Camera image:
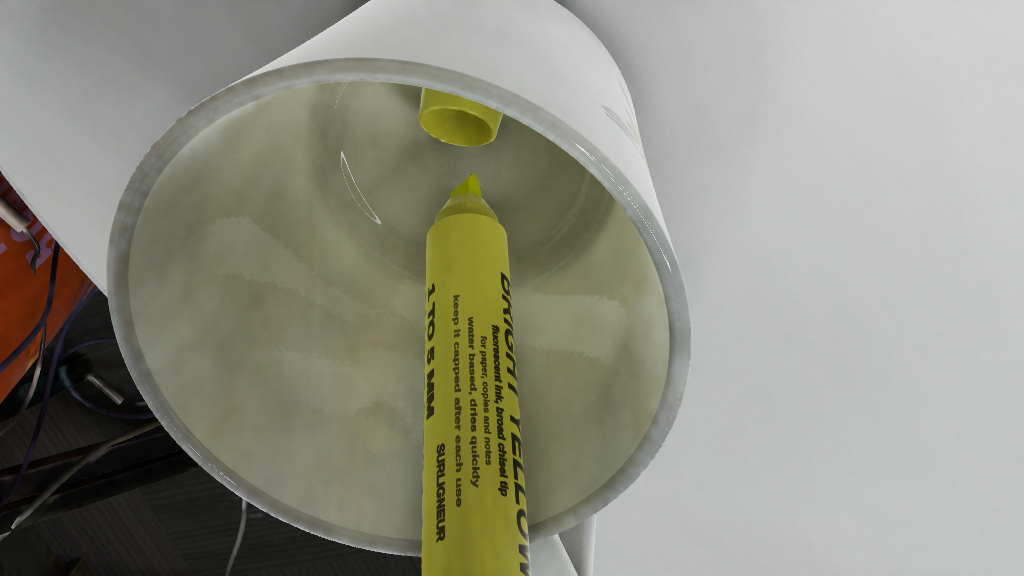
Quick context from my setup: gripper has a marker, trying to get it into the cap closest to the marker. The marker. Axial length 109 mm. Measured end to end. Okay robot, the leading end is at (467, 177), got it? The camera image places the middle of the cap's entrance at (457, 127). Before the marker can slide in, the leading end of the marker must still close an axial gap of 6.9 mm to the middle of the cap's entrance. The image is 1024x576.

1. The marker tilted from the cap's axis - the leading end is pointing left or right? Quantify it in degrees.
left, 10°
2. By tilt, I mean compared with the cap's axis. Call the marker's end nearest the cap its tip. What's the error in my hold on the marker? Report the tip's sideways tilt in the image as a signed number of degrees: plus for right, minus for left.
-10°
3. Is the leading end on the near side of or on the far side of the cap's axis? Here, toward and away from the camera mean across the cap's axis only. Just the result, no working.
far side
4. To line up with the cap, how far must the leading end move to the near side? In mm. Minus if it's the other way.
7.5
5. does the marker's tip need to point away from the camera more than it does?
no
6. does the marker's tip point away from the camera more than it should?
yes
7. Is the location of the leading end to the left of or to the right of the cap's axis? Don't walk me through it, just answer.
right
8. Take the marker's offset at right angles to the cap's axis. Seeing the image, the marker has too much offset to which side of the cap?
The right
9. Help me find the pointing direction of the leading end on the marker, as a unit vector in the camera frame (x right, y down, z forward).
[-0.05, -0.81, 0.58]
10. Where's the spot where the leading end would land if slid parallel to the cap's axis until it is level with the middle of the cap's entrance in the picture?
(473, 148)
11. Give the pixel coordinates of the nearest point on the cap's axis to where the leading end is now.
(450, 157)
